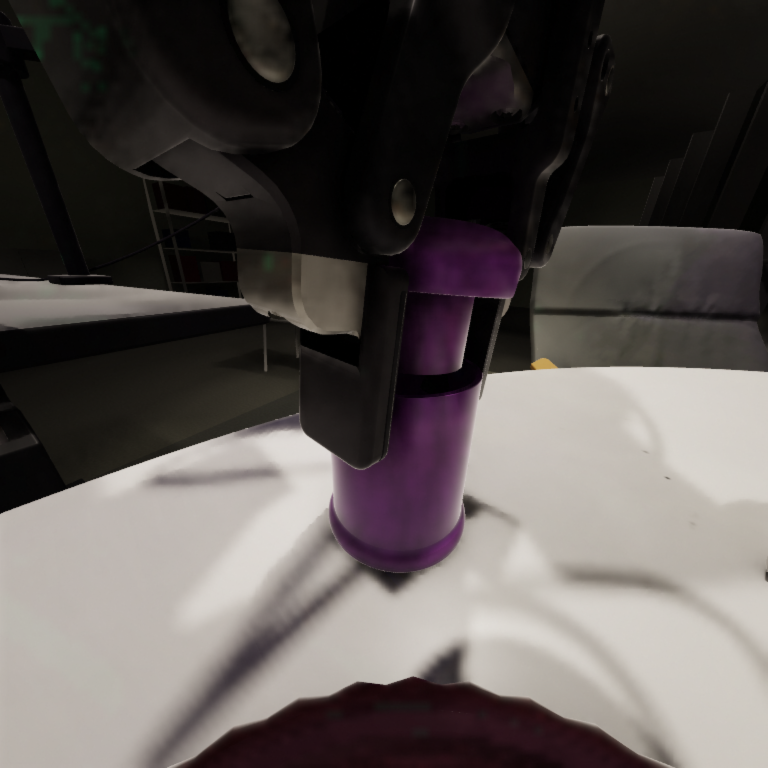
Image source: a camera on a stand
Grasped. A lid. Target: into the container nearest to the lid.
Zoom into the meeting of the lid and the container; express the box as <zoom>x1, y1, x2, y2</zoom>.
<zoom>260, 180, 560, 480</zoom>
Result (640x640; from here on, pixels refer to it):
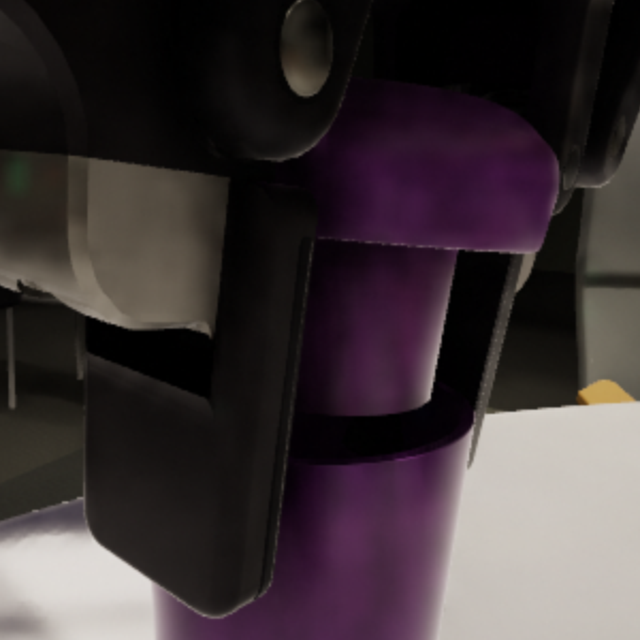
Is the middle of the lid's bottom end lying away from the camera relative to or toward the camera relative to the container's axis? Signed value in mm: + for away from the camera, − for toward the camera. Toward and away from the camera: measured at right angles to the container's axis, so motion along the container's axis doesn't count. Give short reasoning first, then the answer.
Bottom at (312, 377), container at (305, 395)
Gap along the axis ≈ 3.1 mm
Pushed straight in, it lands at (311, 401)
Its miss has a component of 5.3 px toward the camera
Scale that way ≈ 2.48 px/mm
Offset = 5.3 / 2.48 = 2.1 mm
So: -2.1
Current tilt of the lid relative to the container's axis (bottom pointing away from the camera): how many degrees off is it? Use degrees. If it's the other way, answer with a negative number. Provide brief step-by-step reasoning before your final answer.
If it were straight, the lid would be seen about 73° from end-on
It's seen about 75° from end-on
Its upper end leans 75 - 73 = 2° away from the camera, so its bottom points toward the camera
So: -2
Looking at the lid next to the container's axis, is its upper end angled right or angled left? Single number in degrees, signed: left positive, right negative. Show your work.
Bottom at (312, 377)
30 mm back along its center line: (343, 110)
If it were straight, that would be at (327, 108)
The difference has a component of 17.0 px right
At about 9.33 px/mm, that's 17.0 / 9.33 = 1.8 mm
Its upper end leans asin(1.8 / 30) = 3° that way, so its bottom points left
So: -3
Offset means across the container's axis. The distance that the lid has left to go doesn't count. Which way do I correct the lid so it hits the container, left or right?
left
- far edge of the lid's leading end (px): (313, 352)
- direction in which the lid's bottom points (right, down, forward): [-0.08, 0.93, 0.35]
